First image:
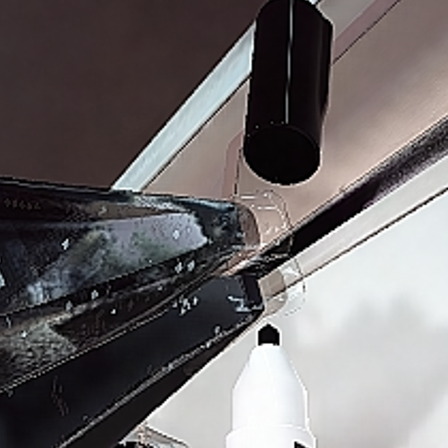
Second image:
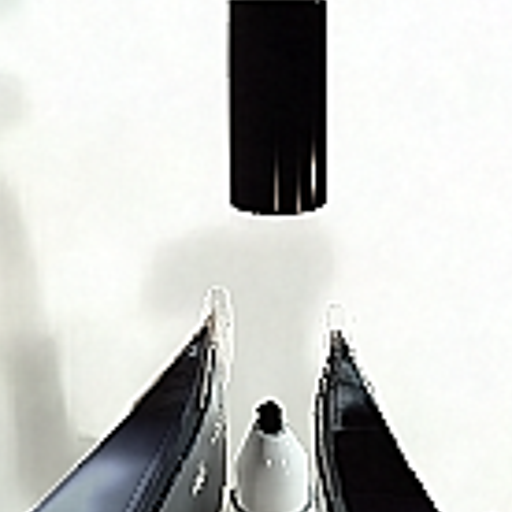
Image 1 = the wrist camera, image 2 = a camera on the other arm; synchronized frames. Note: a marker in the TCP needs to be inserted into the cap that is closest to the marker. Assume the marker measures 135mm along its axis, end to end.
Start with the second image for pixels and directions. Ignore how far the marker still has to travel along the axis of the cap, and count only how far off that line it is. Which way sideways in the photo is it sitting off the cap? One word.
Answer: left

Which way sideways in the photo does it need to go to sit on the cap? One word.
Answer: right

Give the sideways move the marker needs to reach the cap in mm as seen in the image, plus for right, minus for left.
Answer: +2.1 mm

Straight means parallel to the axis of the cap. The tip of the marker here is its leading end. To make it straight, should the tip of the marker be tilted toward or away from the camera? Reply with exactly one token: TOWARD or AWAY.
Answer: AWAY

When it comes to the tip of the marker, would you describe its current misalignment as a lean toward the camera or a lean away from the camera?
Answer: Toward
